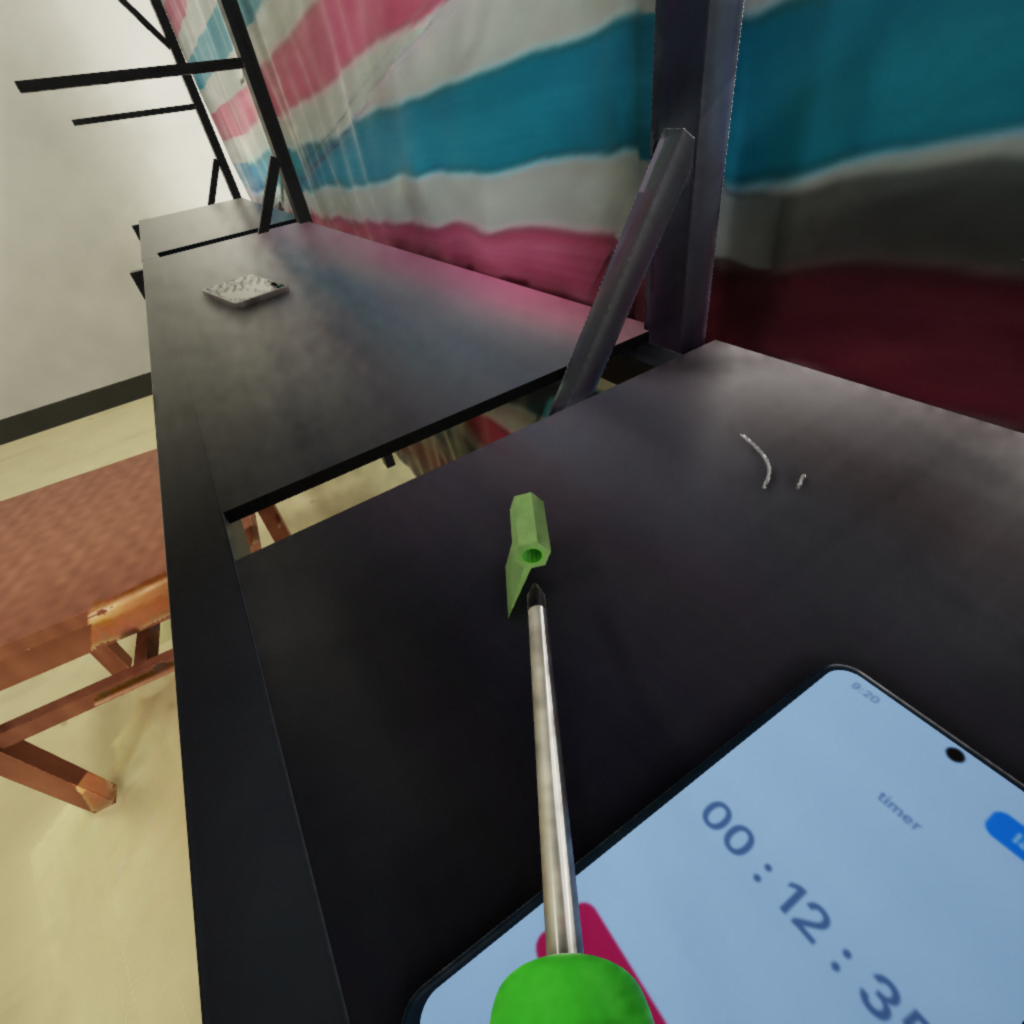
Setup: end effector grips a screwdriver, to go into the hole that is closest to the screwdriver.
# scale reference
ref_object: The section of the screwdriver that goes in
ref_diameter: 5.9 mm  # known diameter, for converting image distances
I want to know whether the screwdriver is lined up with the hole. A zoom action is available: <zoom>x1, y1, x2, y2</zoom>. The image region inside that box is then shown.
<zoom>460, 500, 630, 670</zoom>
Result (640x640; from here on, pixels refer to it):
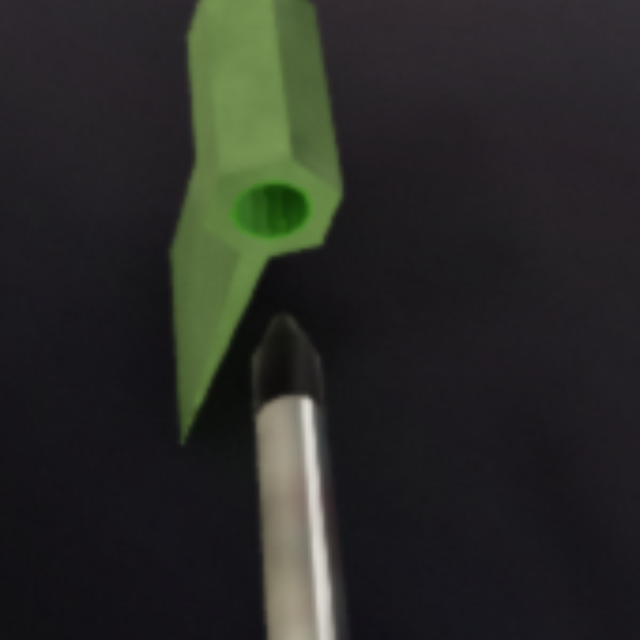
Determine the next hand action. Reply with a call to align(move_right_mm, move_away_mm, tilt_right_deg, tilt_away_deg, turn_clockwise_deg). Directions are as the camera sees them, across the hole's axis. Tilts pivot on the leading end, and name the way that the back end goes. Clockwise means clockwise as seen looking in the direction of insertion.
align(0.2, 5.6, 1, 15, 0)
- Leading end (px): (282, 320)
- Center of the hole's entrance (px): (271, 210)
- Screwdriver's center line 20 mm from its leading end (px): (292, 454)
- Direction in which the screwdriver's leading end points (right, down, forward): [0.00, -0.41, 0.91]
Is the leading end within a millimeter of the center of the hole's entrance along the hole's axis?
No
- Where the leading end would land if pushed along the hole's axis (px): (265, 170)
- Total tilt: 15°
